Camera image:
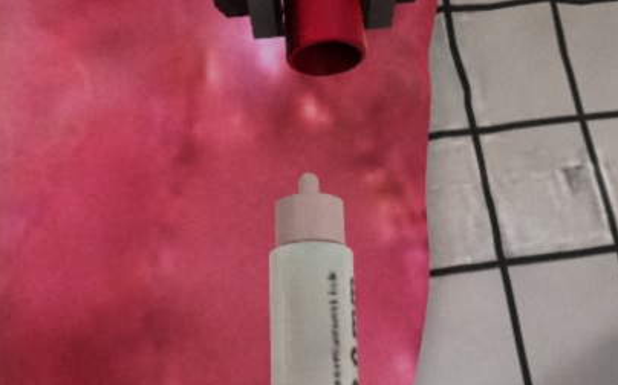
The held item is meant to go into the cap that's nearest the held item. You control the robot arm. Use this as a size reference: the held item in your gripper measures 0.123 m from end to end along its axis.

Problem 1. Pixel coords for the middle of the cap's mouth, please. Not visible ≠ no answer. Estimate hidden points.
[327, 58]
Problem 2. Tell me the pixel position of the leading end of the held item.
[308, 173]
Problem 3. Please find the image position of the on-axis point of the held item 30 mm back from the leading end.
[313, 333]
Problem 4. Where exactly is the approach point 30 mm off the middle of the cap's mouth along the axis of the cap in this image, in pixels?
[341, 198]
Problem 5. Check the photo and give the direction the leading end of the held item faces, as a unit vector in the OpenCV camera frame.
[-0.03, -0.94, 0.34]
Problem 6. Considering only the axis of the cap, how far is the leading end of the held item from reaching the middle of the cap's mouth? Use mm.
26 mm
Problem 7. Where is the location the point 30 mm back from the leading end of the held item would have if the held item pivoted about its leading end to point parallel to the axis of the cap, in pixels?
[323, 332]
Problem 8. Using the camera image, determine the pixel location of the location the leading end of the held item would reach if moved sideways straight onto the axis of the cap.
[339, 178]
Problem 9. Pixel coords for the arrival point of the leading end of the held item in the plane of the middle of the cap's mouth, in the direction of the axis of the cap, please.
[296, 51]
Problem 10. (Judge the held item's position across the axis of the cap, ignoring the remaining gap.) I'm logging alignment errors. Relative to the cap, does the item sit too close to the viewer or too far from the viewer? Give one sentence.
It sits too close to the viewer.
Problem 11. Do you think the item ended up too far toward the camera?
Yes
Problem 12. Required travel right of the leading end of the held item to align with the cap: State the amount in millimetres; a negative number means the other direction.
6
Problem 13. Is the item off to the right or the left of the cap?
It's off to the left.
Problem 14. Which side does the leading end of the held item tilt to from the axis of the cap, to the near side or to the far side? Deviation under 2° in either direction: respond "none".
none
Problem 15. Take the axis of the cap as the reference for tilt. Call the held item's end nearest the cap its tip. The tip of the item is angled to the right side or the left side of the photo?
It is angled to the right side.
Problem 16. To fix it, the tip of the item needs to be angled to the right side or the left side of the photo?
It needs to be angled to the left side.
